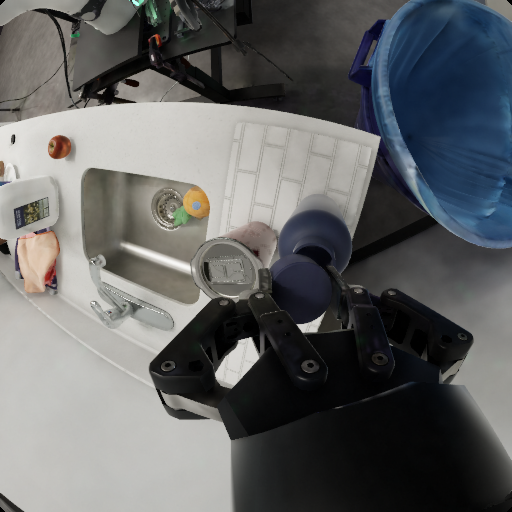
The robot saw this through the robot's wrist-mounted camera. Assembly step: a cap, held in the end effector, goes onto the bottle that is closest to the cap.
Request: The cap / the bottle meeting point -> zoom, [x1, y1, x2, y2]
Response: [230, 200, 370, 340]
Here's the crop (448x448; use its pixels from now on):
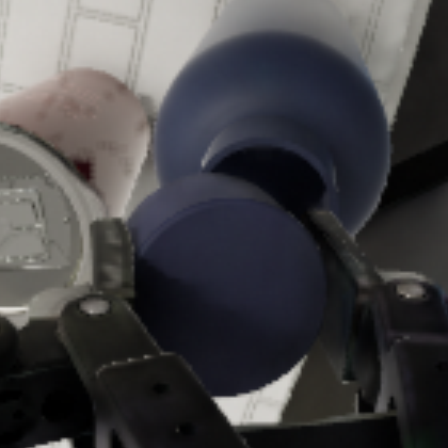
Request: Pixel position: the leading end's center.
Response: (205, 263)
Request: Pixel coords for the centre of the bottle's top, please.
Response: (264, 209)
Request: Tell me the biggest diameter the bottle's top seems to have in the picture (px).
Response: 149 px
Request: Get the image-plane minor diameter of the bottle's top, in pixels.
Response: 138 px
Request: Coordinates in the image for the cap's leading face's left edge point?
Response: (114, 250)
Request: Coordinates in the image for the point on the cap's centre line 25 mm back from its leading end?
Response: (226, 299)
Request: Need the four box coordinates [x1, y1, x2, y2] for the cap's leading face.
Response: [113, 172, 294, 348]
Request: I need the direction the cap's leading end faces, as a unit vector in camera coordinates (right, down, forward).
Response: [-0.02, -0.19, 0.98]
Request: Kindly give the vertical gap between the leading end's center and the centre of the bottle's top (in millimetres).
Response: 17 mm
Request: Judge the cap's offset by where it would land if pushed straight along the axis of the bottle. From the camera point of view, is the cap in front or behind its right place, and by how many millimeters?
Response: Behind, 9 mm
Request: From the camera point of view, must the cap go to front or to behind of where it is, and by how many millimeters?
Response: To front, 9 mm
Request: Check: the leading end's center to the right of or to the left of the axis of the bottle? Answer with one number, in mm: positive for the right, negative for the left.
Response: -11
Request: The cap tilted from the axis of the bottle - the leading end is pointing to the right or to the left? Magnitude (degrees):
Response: left, 15 degrees
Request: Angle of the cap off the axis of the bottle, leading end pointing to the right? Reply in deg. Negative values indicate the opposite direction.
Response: -15
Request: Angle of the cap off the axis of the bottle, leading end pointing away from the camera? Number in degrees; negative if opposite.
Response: 11
